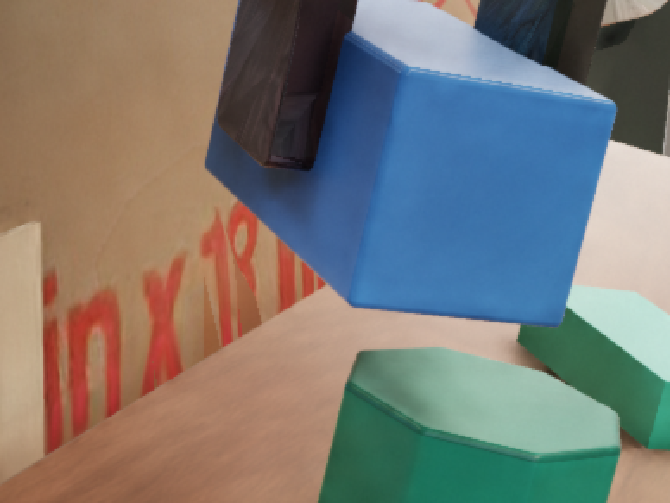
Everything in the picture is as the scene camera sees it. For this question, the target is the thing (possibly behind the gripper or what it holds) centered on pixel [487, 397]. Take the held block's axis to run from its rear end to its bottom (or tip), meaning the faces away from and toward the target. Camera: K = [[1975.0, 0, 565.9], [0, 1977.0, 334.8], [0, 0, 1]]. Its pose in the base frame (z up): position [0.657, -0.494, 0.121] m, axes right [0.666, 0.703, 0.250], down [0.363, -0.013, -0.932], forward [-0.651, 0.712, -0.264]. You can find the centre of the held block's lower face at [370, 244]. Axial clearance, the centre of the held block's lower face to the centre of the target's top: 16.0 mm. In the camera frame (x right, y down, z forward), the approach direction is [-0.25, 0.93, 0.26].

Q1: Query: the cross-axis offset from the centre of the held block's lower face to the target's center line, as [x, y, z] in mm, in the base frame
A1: [15.5, 12.9, 0.0]
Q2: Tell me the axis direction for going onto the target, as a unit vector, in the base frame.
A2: [0.00, 0.00, -1.00]
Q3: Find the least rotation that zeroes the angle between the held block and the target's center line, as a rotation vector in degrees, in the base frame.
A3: [0, 1, 0]
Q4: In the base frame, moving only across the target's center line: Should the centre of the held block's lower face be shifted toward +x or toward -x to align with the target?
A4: +x
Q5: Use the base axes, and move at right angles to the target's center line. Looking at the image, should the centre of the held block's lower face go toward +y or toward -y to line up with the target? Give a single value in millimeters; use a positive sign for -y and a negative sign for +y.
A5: -13
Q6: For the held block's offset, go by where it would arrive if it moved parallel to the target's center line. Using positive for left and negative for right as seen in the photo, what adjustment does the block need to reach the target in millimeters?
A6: -20 mm
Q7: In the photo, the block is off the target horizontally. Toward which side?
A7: The left side
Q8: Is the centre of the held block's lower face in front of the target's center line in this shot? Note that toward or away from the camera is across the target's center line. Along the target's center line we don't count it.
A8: No
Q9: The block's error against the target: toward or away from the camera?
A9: Away
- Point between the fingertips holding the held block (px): [385, 168]
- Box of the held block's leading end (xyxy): [200, 168, 563, 331]
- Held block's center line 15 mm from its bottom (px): [394, 135]
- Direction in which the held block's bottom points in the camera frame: [-0.24, 0.94, 0.26]
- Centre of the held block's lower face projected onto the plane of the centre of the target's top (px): [343, 356]
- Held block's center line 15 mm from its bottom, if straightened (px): [395, 136]
